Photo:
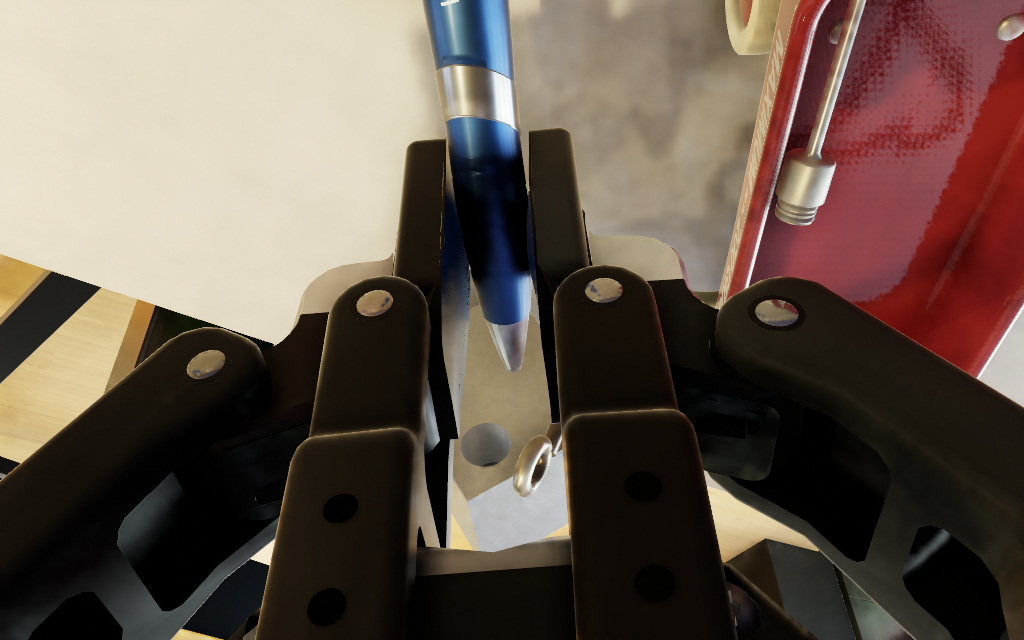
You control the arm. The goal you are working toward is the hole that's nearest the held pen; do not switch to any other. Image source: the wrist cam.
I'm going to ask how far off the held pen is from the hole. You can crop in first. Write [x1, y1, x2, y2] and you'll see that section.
[320, 200, 650, 530]
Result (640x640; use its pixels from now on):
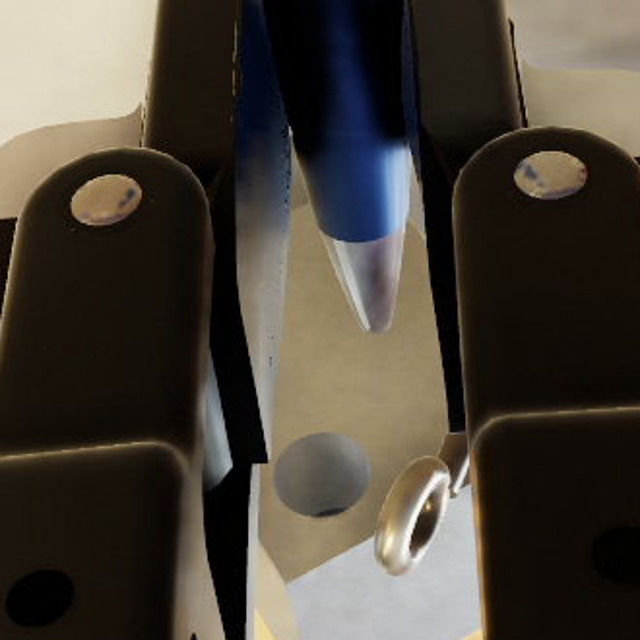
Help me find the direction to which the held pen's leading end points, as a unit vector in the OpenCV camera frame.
[0.09, 0.72, 0.69]
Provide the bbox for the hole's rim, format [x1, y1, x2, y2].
[272, 432, 370, 517]
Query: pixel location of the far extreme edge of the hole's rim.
(315, 433)
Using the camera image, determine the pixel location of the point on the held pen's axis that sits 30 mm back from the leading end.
(343, 78)
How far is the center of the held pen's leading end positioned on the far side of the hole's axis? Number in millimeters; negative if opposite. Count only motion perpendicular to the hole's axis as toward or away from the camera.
+2.4
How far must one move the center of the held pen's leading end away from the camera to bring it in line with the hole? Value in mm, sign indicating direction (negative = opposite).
-2.4
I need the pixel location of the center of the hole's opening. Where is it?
(321, 474)
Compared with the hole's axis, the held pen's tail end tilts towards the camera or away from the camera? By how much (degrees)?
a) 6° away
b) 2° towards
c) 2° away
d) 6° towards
a
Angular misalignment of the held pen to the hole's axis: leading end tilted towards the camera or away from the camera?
Towards
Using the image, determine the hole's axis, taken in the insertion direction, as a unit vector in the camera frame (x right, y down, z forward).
[0.09, 0.65, 0.76]
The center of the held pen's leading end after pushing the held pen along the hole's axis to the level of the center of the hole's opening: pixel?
(392, 441)
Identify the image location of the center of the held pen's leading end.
(375, 325)
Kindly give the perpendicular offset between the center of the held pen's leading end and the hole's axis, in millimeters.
8.2 mm
